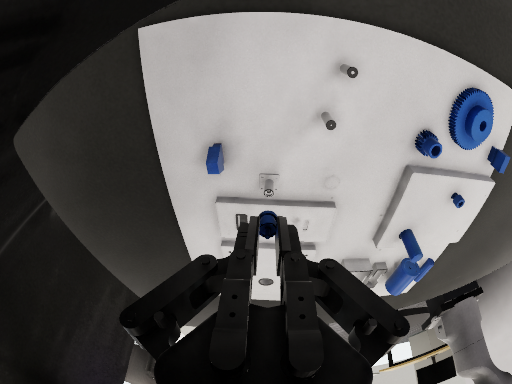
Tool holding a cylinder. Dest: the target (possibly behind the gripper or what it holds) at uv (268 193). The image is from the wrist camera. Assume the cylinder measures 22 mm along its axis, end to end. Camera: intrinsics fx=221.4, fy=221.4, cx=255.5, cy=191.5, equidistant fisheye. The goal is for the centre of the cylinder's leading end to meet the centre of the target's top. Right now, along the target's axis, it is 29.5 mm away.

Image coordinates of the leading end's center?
[267, 218]
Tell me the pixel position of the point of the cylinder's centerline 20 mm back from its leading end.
[267, 235]
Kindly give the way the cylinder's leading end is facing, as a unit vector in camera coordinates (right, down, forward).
[0.05, -0.46, 0.88]
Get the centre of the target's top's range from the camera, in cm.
18.6 cm
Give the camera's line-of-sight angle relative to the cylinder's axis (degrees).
34.5°
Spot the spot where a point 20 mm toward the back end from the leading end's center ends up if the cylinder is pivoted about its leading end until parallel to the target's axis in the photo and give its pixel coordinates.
[266, 238]
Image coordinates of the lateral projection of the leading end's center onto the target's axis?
[267, 218]
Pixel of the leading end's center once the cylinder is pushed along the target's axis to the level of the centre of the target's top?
[268, 193]
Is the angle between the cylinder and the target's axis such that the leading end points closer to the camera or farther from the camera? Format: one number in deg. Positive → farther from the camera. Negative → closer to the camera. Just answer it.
9.9
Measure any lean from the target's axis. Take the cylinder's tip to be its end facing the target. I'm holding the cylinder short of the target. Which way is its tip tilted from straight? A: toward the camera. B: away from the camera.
B
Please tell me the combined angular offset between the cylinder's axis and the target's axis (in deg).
10.0°
